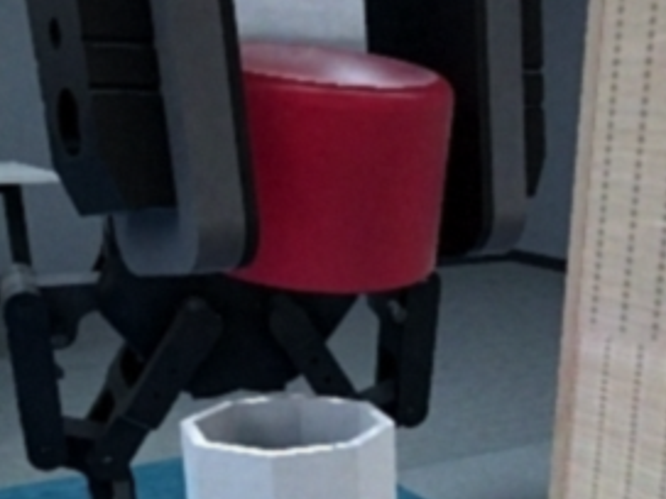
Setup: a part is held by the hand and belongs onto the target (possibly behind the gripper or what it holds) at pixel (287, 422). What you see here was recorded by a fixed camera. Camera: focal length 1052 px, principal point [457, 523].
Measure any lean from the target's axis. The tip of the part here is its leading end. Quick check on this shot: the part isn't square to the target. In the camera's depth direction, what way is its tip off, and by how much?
Away from the camera, 9.8°
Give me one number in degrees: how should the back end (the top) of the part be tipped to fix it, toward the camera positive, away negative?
-9.8°
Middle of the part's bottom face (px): [311, 249]
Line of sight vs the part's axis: 72.9°
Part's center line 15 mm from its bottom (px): [319, 118]
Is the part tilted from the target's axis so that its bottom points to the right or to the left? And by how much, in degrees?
5.3° left
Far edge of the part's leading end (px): [310, 215]
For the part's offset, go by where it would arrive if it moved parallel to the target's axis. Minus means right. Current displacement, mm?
-3.8 mm
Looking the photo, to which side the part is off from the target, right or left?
Right
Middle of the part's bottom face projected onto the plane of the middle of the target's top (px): [318, 391]
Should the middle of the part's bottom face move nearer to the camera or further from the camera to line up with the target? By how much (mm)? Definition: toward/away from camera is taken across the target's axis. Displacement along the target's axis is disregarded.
13.0 mm nearer
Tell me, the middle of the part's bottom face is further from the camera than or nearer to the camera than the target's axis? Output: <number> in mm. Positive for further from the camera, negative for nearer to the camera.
13.0
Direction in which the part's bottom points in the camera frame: [-0.12, 0.85, 0.51]
